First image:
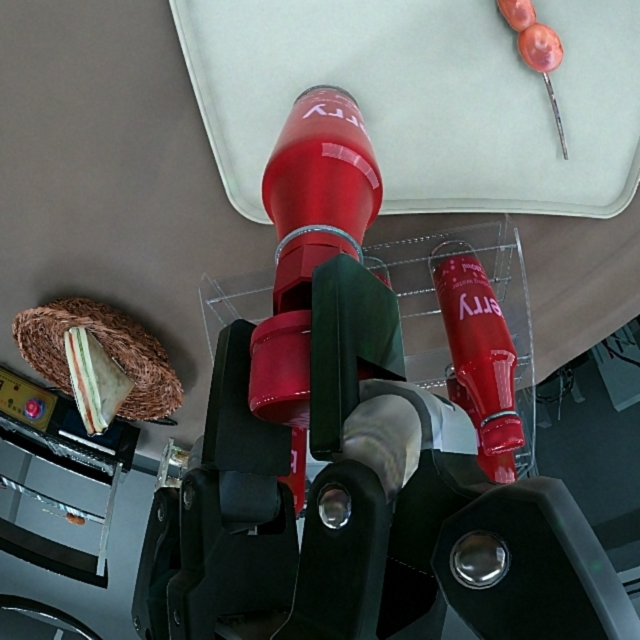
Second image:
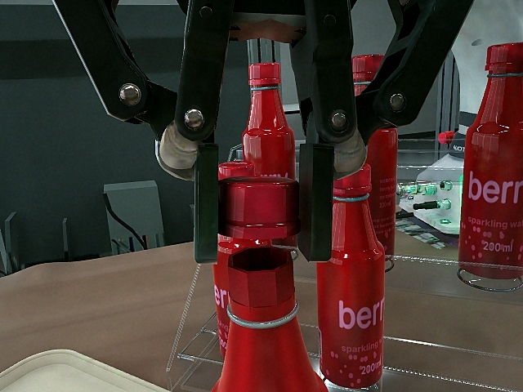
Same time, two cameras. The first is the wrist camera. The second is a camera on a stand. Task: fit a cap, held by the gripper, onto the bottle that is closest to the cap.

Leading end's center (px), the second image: (257, 229)
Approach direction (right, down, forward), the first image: [0.03, -0.77, 0.64]
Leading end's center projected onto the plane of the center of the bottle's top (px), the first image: (315, 308)
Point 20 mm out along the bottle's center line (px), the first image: (312, 377)
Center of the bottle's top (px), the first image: (316, 310)
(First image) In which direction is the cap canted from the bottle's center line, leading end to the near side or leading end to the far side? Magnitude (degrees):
8.6 degrees to the near side
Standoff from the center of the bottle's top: 11.0 mm
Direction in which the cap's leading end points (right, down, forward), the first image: [0.00, -0.85, 0.52]
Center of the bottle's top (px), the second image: (260, 258)
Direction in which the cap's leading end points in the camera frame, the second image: [-0.01, 0.99, 0.12]
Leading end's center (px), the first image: (313, 343)
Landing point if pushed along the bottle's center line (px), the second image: (259, 259)
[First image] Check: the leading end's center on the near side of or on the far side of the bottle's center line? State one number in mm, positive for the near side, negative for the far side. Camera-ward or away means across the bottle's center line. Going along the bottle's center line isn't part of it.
0.4
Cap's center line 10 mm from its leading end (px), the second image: (257, 200)
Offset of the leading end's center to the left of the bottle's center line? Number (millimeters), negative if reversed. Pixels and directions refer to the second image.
0.1
